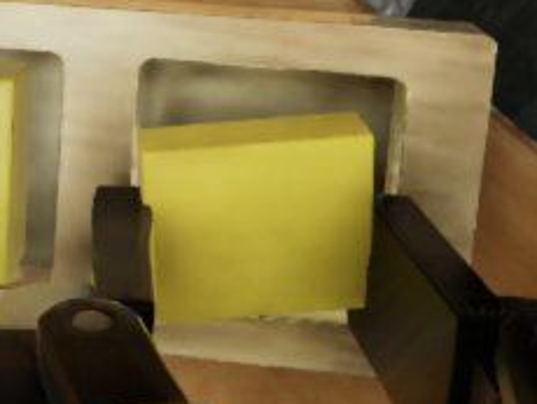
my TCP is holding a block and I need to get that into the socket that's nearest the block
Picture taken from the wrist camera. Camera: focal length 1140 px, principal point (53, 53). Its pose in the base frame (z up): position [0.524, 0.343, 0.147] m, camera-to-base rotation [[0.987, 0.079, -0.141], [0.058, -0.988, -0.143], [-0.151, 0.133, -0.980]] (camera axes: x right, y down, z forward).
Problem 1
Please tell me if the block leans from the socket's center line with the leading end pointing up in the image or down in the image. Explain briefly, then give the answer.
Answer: Leading end at (246, 202)
10 mm back along its center line: (258, 231)
If it were straight, that would be at (247, 221)
The difference has a component of 9.4 px down in the image
At about 7.01 px/mm, that's 9.4 / 7.01 = 1.3 mm
Its rear end leans asin(1.3 / 10) = 7° that way, so its leading end points up in the image
So: up
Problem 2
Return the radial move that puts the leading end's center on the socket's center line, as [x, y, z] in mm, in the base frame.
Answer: [2.1, 0.6, 0.0]
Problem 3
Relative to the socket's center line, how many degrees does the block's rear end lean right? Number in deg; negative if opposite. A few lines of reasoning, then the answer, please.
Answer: Leading end at (246, 202)
10 mm back along its center line: (258, 231)
If it were straight, that would be at (247, 221)
The difference has a component of 10.7 px right
At about 7.33 px/mm, that's 10.7 / 7.33 = 1.5 mm
Its rear end leans asin(1.5 / 10) = 9° that way, so its leading end points left
So: +9
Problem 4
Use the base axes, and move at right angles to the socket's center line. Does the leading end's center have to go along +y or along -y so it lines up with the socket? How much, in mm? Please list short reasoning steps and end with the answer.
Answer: Move right ≈ 2.1 mm, along [1.00, 0.06, 0.00]
Move down in the image ≈ -0.5 mm, along [0.06, -1.00, 0.00]
y: 2.1 × 0.06 + -0.5 × -1.0 = 0.6 mm
So: 0.6 mm +y
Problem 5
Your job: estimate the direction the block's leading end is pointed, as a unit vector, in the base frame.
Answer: [-0.15, 0.12, -0.98]
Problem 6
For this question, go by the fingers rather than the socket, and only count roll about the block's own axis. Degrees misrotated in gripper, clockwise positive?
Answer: -7°
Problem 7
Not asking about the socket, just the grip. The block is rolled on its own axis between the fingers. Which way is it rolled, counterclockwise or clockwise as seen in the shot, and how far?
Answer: Counterclockwise, 7°
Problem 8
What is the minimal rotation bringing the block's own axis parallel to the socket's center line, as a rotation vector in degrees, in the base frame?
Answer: [-7, -9, 0]
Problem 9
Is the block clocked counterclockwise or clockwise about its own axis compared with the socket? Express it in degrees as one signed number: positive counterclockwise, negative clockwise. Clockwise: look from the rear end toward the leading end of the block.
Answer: +8
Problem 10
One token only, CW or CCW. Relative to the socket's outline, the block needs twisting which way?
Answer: CW
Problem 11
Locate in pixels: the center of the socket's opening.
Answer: (261, 193)
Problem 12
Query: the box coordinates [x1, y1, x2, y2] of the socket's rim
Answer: [121, 56, 409, 330]
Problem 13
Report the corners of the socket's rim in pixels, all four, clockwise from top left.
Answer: (138, 56), (409, 78), (383, 330), (121, 301)
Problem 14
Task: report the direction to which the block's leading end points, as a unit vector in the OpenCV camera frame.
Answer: [0.00, -0.27, 0.96]
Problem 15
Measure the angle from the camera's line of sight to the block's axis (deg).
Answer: 25
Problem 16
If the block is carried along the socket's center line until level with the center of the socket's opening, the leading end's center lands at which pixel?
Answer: (246, 196)
